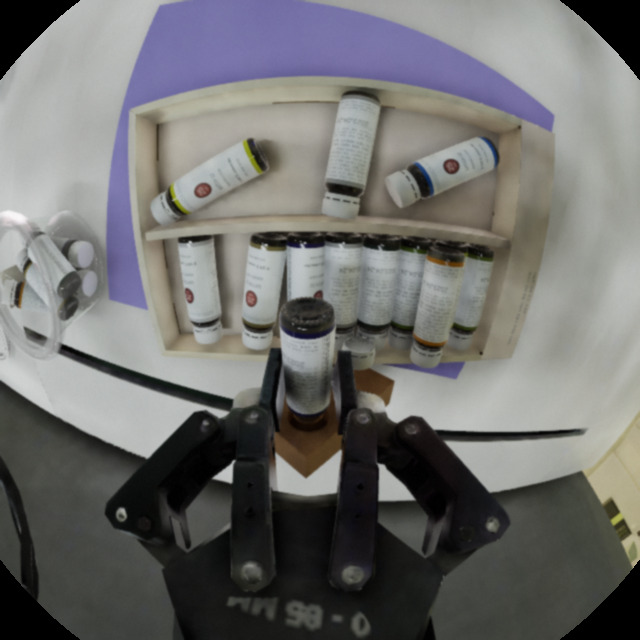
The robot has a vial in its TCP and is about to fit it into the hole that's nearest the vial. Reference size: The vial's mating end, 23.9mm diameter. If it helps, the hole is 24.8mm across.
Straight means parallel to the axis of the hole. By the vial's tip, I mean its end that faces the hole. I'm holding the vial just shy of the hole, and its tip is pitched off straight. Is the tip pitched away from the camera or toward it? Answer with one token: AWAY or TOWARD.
AWAY
